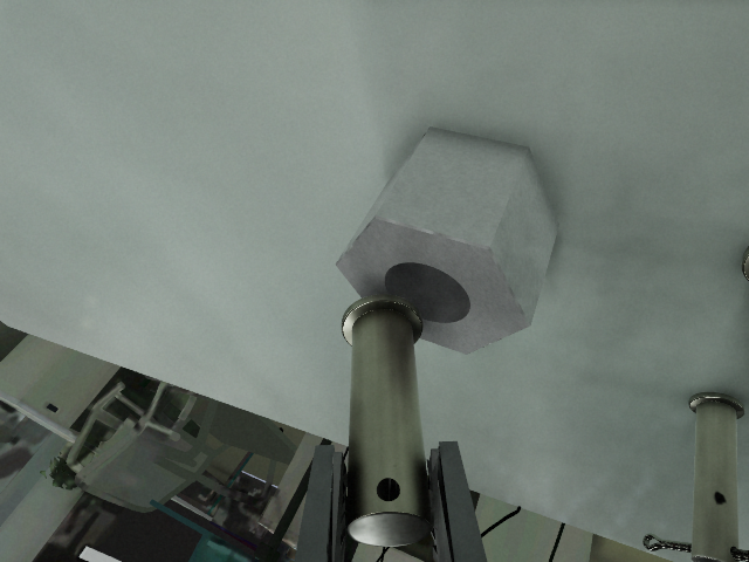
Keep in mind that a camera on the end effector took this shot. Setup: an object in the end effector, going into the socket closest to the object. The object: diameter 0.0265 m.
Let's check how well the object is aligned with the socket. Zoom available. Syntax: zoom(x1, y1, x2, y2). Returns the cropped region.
zoom(190, 142, 610, 562)
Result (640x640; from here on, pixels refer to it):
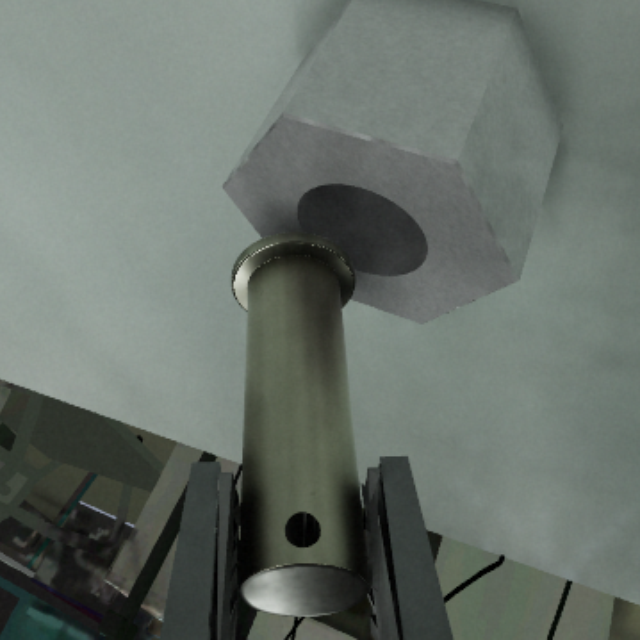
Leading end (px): (293, 275)
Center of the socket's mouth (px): (360, 232)
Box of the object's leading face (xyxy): [231, 230, 354, 315]
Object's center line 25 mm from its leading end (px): (296, 370)
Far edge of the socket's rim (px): (343, 264)
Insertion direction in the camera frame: [0.41, -0.73, 0.55]
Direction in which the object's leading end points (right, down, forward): [-0.01, -0.66, 0.76]
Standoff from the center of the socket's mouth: 7 mm
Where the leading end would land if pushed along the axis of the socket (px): (306, 250)
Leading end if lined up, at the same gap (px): (347, 260)
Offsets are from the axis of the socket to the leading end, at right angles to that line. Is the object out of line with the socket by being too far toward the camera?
No
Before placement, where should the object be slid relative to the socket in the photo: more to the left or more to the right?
It should be slid more to the right.
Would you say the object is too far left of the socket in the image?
Yes
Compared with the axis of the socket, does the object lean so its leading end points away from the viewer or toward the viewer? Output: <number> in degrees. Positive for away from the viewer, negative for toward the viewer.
18
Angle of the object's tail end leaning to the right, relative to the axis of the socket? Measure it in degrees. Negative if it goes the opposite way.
21
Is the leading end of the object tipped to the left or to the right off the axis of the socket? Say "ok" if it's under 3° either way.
Left
